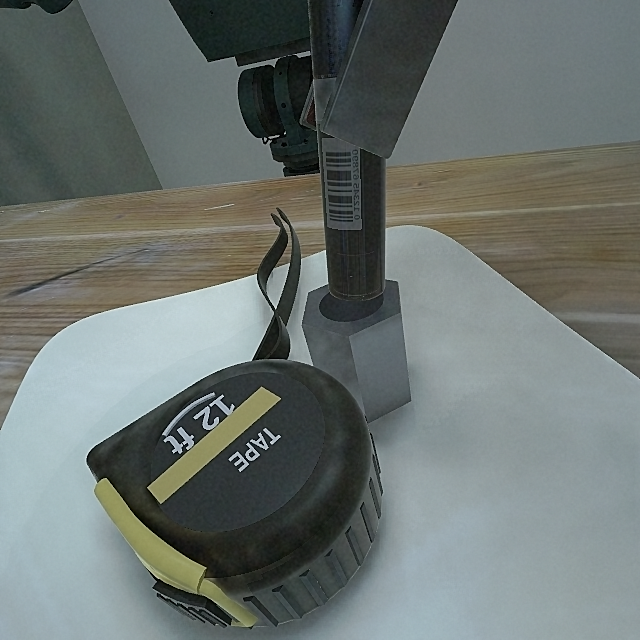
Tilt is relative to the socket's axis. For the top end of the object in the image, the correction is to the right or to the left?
left

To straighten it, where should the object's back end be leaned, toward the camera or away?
It should be leaned toward the camera.

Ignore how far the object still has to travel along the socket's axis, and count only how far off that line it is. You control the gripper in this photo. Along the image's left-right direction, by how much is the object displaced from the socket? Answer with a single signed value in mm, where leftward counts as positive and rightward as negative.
-3 mm

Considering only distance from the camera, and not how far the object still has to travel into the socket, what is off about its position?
It is too far from the camera

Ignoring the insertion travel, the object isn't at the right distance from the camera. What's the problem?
It's too far from the camera.
